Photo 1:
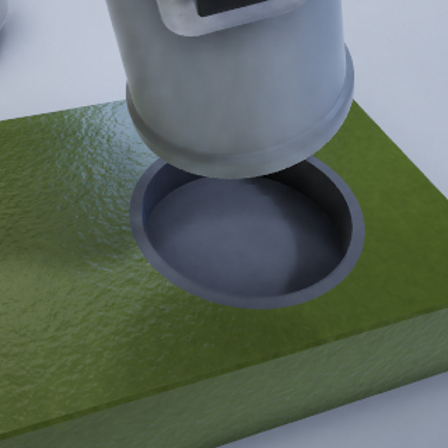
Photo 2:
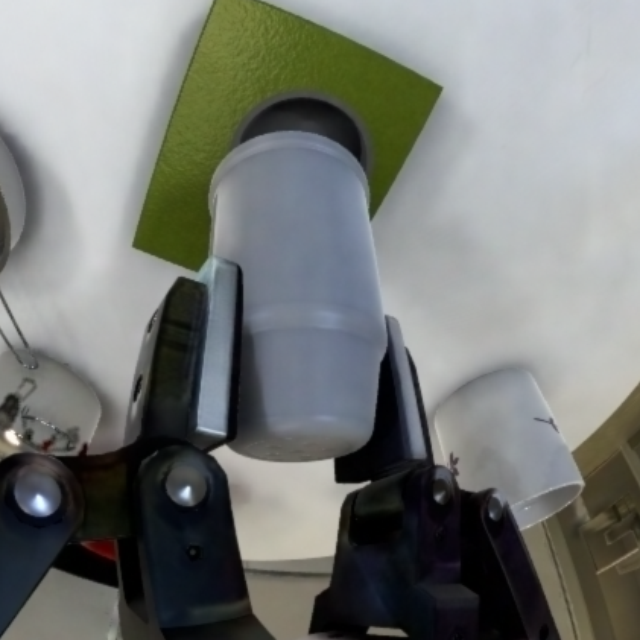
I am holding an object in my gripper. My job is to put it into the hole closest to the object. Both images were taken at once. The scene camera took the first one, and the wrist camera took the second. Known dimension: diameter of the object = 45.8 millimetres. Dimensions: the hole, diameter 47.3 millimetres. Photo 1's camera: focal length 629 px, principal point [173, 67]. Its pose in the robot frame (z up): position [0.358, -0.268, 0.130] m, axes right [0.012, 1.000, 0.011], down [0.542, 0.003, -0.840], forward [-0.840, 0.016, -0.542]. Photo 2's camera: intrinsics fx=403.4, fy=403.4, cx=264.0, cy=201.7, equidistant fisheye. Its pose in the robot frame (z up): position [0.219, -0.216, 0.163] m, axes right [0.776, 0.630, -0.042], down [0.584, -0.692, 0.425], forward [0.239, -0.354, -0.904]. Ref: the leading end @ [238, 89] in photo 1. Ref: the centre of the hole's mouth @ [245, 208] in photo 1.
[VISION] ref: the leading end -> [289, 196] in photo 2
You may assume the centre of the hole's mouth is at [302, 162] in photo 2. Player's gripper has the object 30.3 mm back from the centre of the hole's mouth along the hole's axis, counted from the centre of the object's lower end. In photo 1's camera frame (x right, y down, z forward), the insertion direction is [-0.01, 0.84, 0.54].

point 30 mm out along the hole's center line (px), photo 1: [256, 101]
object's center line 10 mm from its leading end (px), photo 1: [232, 54]
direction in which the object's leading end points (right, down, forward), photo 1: [0.19, 0.70, 0.69]
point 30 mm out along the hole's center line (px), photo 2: [306, 196]
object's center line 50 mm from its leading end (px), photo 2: [295, 353]
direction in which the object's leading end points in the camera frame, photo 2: [0.01, -0.66, 0.75]
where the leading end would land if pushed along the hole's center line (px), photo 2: [287, 161]
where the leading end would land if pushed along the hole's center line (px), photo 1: [229, 196]
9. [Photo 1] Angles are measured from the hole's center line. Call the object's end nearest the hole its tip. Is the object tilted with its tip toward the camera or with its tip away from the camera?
It's tilted 13° with its tip away from the camera.
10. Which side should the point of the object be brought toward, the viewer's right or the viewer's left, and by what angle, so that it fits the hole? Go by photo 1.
The viewer's left, 10°
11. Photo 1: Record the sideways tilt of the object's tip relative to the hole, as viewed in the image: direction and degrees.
Right, 10°
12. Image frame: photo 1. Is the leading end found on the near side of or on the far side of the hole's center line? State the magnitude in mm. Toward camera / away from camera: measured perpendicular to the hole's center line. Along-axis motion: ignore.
far side, 3 mm
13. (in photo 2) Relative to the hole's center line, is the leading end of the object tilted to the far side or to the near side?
near side
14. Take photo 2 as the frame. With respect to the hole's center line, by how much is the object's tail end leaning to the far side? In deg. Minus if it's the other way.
16
